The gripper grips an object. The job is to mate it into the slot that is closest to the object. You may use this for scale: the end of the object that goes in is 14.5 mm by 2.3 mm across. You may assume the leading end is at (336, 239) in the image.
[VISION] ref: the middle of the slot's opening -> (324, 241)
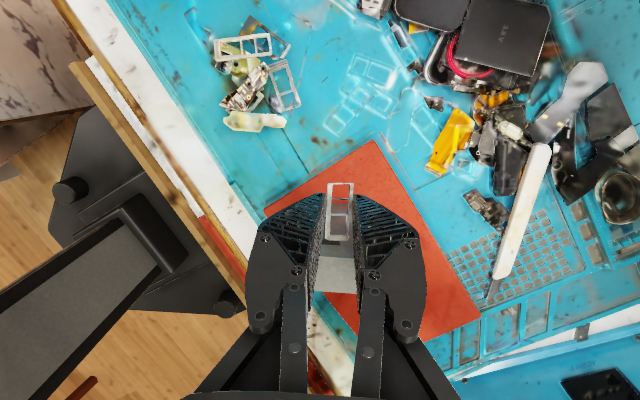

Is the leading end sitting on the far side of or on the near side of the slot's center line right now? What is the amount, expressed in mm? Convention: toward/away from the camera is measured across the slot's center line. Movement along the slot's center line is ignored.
near side, 0.7 mm
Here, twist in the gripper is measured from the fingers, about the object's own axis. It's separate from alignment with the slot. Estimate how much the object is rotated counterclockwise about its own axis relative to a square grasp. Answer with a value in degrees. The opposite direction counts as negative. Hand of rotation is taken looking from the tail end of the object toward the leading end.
5
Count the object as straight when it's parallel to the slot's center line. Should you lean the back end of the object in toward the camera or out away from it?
away
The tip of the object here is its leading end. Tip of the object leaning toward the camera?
No
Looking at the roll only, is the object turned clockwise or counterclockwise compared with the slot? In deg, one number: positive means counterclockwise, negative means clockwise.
3
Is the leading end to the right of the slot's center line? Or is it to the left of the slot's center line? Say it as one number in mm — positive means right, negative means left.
6.8
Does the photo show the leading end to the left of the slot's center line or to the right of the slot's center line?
right
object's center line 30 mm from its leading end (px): (339, 193)
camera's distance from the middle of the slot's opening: 22.1 cm
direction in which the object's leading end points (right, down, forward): [-0.04, 0.91, 0.41]
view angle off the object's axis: 60 degrees
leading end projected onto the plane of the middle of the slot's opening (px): (336, 243)
